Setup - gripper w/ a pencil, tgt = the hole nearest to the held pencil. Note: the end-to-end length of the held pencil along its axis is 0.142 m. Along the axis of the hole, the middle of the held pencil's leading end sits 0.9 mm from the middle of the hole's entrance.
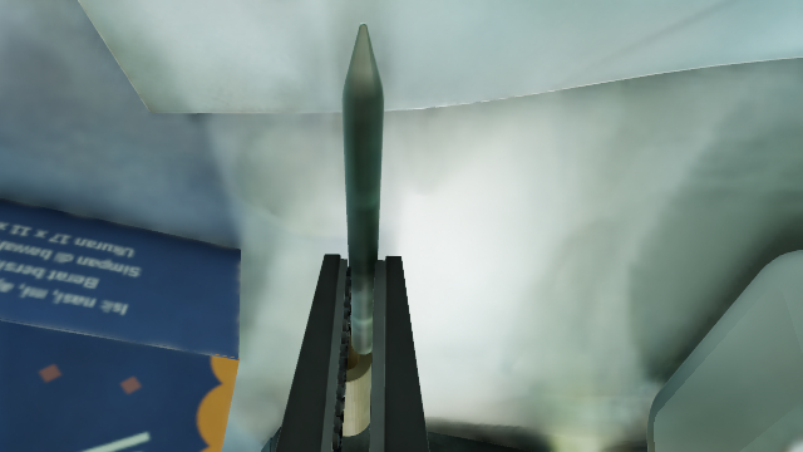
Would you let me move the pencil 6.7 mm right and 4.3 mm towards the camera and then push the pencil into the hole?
Not yet. That move goes the wrong way. Tilt the pencil's rear end 9 degrees away from the camera, pivoting on its leading end. Move the pencil 6.7 mm left and 4.3 mm towards the camera. Then guide it straight in.
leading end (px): (363, 345)
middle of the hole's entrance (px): (345, 357)
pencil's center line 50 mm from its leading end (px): (363, 281)
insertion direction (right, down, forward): [-0.04, 0.68, 0.74]
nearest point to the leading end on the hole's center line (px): (345, 356)
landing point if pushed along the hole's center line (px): (363, 346)
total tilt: 9 degrees
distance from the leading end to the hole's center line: 8.0 mm
